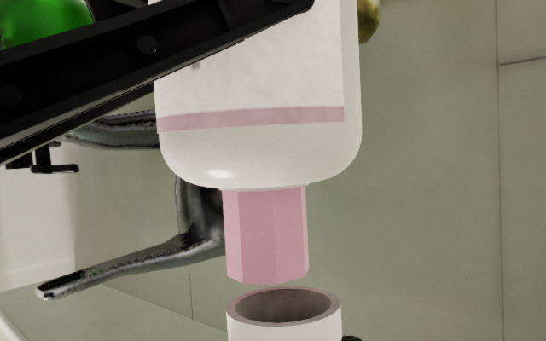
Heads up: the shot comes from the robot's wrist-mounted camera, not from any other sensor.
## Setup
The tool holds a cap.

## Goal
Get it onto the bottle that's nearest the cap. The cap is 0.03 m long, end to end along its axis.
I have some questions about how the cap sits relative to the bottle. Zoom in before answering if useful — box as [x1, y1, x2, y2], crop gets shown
[170, 101, 410, 341]
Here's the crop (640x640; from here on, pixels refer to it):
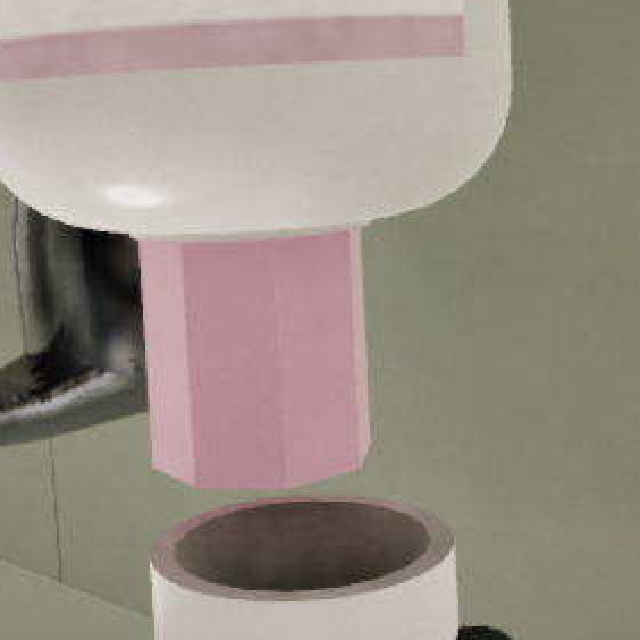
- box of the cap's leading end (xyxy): [149, 494, 454, 601]
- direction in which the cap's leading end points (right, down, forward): [-0.06, -1.00, -0.05]
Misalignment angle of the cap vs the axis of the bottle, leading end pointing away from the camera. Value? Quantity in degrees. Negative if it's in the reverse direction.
1
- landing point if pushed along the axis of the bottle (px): [298, 482]
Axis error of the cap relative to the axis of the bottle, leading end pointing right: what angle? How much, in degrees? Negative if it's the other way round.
0
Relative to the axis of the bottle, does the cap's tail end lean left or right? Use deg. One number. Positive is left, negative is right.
0
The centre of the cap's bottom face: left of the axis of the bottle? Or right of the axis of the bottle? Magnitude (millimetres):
right, 3 mm
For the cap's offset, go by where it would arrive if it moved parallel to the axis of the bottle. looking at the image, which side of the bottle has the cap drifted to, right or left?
right
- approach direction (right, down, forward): [-0.06, -1.00, -0.07]
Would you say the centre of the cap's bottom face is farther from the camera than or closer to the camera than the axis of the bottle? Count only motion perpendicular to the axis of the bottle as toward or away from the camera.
closer
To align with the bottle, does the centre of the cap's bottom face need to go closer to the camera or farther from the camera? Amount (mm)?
farther, 8 mm
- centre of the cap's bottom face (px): [301, 541]
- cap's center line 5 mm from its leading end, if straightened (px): [305, 603]
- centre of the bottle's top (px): [264, 455]
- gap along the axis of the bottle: 5 mm
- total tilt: 1°
